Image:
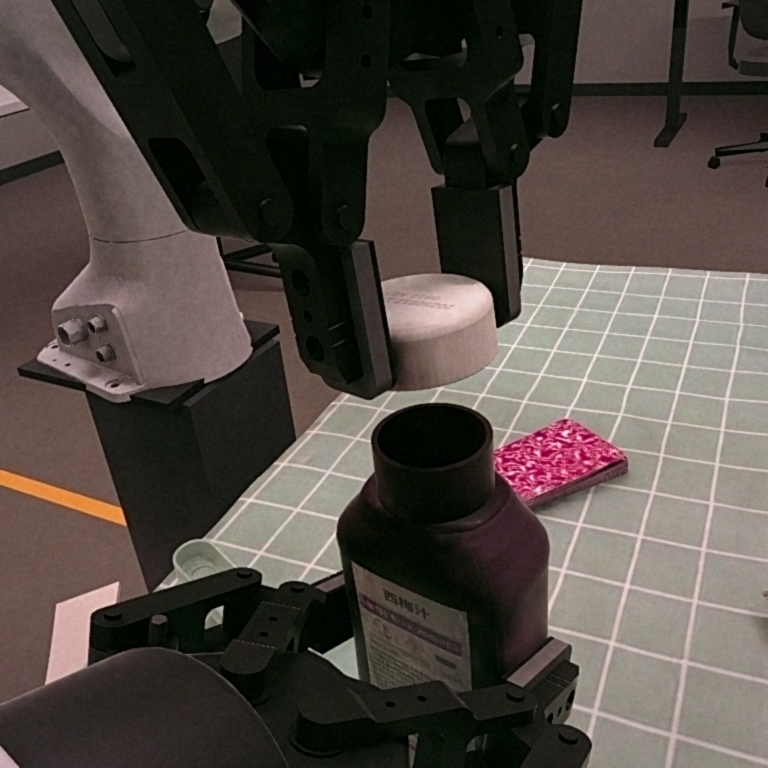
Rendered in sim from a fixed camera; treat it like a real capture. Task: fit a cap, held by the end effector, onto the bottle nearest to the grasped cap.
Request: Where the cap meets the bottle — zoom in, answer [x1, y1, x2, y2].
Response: [320, 260, 600, 540]
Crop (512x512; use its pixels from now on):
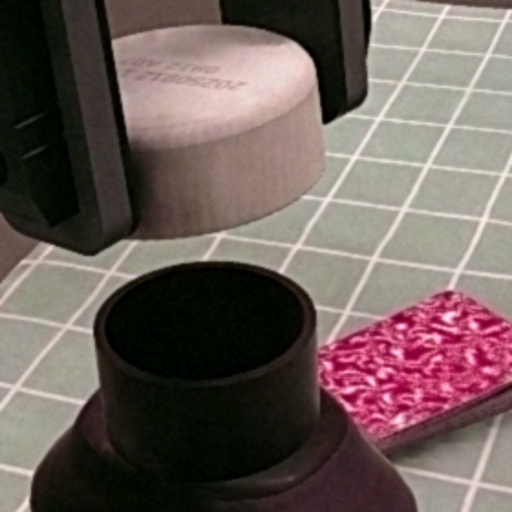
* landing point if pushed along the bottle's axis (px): (194, 323)
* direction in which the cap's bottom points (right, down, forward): [0.15, 0.89, 0.43]
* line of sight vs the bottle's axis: 57 degrees
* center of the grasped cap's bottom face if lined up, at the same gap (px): (192, 171)
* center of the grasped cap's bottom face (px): (183, 175)
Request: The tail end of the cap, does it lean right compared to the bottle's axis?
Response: no
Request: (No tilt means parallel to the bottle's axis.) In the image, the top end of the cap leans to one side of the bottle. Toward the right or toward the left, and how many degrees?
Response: Toward the left, 4°
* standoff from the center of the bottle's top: 0.0258 m
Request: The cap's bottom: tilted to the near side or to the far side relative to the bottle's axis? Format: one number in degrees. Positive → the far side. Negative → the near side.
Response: -3
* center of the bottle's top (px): (203, 318)
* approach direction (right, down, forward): [0.09, 0.87, 0.49]
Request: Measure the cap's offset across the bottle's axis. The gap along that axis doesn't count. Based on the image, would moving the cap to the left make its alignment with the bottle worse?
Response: Yes
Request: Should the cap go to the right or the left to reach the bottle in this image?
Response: The right
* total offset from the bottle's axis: 0.0018 m
